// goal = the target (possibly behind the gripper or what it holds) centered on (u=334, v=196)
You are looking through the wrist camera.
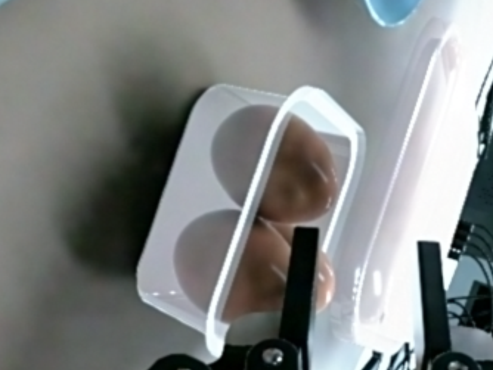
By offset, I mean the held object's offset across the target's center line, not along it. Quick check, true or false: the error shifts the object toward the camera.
True
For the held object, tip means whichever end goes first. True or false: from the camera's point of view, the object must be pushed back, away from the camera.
True
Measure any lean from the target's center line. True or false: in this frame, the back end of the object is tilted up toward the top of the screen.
True
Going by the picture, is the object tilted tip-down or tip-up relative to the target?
tip-down
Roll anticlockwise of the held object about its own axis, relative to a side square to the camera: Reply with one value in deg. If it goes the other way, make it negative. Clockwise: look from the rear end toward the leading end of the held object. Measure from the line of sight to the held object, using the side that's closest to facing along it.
-14.5
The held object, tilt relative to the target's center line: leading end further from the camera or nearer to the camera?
Further
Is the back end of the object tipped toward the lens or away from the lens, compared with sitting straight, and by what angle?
Toward the lens, 2.6°
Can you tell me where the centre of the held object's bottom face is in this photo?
(407, 204)
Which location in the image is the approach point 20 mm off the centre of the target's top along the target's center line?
(383, 212)
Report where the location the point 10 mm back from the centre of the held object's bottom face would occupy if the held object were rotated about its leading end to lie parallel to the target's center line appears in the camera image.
(435, 213)
